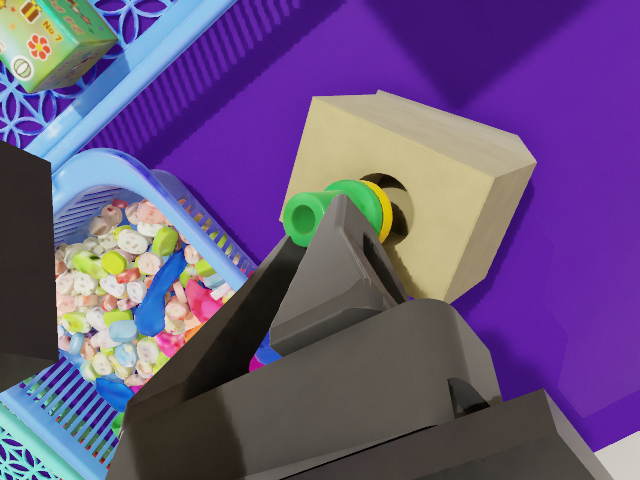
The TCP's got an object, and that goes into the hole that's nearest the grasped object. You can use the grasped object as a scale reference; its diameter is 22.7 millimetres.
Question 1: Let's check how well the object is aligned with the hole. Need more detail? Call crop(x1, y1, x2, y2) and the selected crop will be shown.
crop(260, 120, 430, 290)
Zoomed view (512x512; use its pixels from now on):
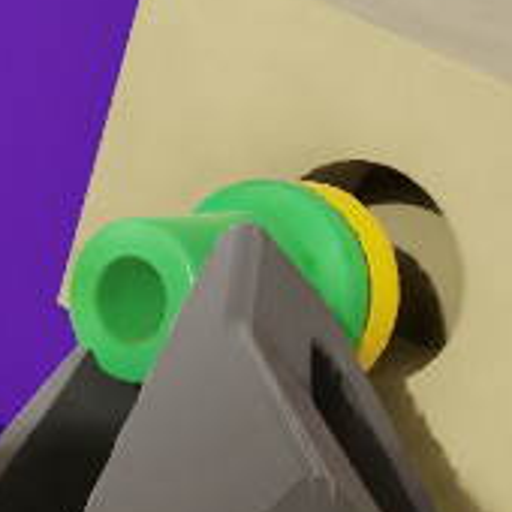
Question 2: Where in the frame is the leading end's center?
(307, 288)
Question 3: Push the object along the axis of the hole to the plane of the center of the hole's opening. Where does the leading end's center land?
(339, 277)
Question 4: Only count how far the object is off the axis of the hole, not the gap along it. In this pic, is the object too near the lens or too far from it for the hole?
Too far
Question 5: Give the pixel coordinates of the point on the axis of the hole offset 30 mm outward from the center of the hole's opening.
(206, 327)
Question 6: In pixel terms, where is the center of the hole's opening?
(359, 273)
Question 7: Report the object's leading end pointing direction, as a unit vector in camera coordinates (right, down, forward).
[0.58, -0.07, 0.81]
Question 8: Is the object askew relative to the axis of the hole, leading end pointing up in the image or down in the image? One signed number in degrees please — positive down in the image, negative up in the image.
8
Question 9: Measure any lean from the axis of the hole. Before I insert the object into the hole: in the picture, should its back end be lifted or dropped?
Dropped
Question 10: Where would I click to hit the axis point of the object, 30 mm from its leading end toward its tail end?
(138, 300)
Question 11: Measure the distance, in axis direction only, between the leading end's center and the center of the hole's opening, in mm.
6.9 mm
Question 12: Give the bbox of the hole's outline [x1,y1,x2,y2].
[262, 159, 463, 384]
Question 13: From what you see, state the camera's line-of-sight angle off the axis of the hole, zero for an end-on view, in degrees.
31°
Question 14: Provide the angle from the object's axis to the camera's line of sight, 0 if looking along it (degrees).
31°
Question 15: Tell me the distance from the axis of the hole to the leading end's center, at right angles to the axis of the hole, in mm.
2.6 mm
